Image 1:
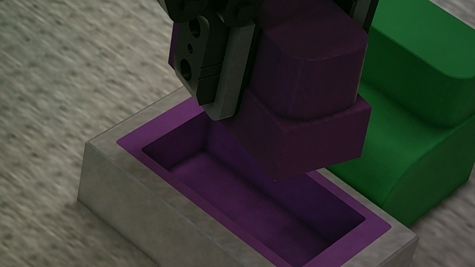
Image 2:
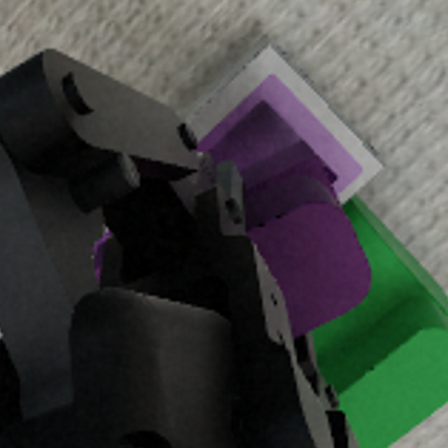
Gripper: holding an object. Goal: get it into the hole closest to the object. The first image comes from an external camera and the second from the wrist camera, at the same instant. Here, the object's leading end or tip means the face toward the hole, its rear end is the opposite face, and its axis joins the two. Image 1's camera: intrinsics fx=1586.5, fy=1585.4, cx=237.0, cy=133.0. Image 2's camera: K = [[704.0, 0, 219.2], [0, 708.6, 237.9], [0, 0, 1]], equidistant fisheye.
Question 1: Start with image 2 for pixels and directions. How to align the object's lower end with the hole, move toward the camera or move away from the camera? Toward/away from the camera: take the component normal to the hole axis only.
away
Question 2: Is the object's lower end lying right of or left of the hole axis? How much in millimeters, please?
right, 0.2 mm
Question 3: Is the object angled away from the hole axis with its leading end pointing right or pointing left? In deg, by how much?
left, 4.5 degrees
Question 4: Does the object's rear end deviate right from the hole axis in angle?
yes
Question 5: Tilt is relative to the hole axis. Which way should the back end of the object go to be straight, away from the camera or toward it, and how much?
Away from the camera, 2.3 degrees.
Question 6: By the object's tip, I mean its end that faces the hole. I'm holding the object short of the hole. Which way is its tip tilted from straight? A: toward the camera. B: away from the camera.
B
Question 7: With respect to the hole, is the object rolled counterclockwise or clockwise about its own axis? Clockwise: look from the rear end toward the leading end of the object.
clockwise
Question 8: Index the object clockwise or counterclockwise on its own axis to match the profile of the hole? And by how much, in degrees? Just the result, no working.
counterclockwise, 17.5 degrees
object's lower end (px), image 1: (262, 108)
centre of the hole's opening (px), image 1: (252, 183)
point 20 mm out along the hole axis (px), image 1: (264, 137)
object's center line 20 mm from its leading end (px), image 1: (271, 53)
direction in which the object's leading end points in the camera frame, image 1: [-0.13, 0.79, 0.60]
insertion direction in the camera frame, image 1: [-0.17, 0.73, 0.66]
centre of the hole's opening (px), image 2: (224, 210)
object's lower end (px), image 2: (224, 241)
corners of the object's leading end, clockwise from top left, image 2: (94, 246), (304, 137), (350, 236), (150, 336)
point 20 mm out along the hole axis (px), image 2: (223, 234)
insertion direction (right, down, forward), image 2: [0.01, -0.38, 0.93]
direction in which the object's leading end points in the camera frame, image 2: [-0.07, -0.34, 0.94]
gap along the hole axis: 31.3 mm
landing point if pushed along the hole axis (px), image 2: (225, 202)
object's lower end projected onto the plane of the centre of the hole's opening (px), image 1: (244, 182)
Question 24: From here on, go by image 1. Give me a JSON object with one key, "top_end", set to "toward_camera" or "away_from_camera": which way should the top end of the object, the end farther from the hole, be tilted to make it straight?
{"top_end": "toward_camera"}
